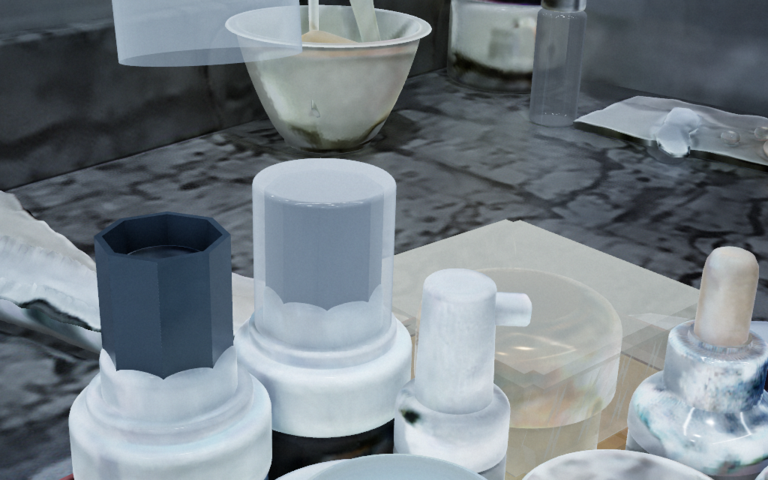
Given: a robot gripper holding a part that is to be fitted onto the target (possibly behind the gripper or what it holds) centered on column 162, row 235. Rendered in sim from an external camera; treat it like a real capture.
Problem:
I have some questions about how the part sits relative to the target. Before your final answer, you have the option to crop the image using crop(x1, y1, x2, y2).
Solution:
crop(0, 0, 420, 420)
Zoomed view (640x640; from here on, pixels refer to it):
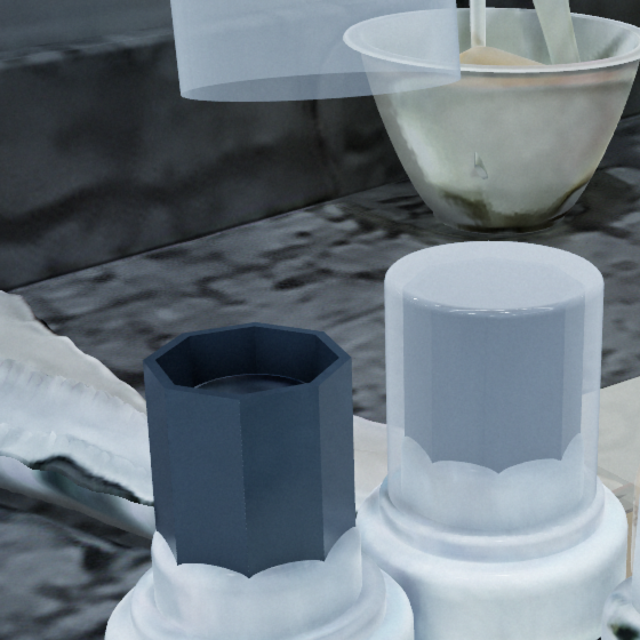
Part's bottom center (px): (322, 85)
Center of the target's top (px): (247, 358)
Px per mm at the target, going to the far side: 3.0
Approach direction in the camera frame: [-0.03, 0.92, 0.38]
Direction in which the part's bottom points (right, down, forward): [0.05, 0.96, 0.26]

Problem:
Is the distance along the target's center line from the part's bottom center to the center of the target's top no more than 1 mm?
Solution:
No
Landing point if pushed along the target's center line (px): (331, 389)

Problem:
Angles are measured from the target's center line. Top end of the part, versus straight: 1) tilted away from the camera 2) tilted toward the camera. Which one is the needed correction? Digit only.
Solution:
2

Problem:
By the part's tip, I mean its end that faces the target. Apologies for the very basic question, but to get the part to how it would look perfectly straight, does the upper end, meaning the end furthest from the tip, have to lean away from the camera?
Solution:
No

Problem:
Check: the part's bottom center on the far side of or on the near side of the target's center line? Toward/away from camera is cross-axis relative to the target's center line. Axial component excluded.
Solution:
Near side

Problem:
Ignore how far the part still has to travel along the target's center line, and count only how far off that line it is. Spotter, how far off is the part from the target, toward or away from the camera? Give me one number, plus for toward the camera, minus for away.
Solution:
+11.0 mm

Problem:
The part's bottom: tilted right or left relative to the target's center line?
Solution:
Right

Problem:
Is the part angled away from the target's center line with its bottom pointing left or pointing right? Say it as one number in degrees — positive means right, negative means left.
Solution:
+3
